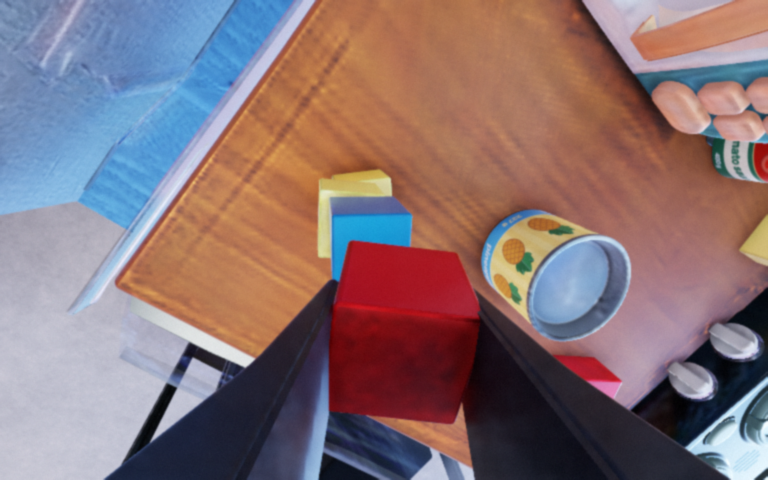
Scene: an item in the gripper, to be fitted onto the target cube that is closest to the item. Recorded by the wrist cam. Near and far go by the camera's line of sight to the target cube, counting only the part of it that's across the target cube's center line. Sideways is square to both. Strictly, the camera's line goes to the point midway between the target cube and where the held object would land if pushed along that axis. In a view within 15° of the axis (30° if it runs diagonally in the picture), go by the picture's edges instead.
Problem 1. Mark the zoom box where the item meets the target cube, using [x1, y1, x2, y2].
[220, 130, 510, 420]
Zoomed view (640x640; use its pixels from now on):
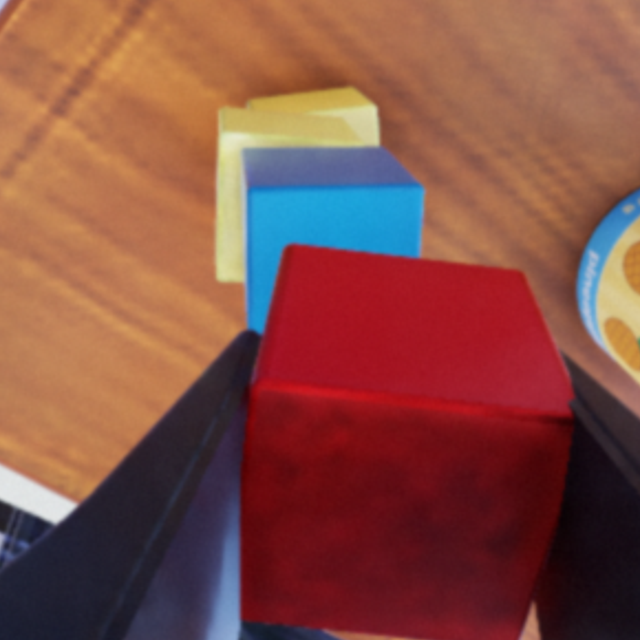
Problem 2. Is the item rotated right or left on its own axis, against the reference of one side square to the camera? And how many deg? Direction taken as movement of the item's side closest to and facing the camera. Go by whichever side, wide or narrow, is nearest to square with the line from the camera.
right, 12°
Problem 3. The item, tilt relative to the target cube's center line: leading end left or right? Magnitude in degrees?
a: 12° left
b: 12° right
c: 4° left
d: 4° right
b
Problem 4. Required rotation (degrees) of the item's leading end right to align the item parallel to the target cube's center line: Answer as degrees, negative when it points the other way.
-12
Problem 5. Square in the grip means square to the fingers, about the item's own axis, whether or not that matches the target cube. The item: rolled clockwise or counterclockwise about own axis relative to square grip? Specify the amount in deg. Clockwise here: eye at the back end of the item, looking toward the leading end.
clockwise, 6°
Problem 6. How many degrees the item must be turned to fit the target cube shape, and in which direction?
6° counterclockwise
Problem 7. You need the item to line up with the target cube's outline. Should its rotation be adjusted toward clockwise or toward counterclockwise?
It should be adjusted toward counterclockwise.
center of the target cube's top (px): [336, 270]
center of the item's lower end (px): [387, 356]
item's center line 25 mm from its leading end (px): [395, 498]
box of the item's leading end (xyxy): [262, 237, 529, 458]
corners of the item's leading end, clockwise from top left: [283, 237], [529, 269], [479, 458], [262, 433]
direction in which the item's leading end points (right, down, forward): [0.00, -0.42, 0.91]
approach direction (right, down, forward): [-0.19, -0.34, 0.92]
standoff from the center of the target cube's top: 30.7 mm
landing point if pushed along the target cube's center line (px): [346, 268]
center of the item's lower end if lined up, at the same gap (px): [373, 360]
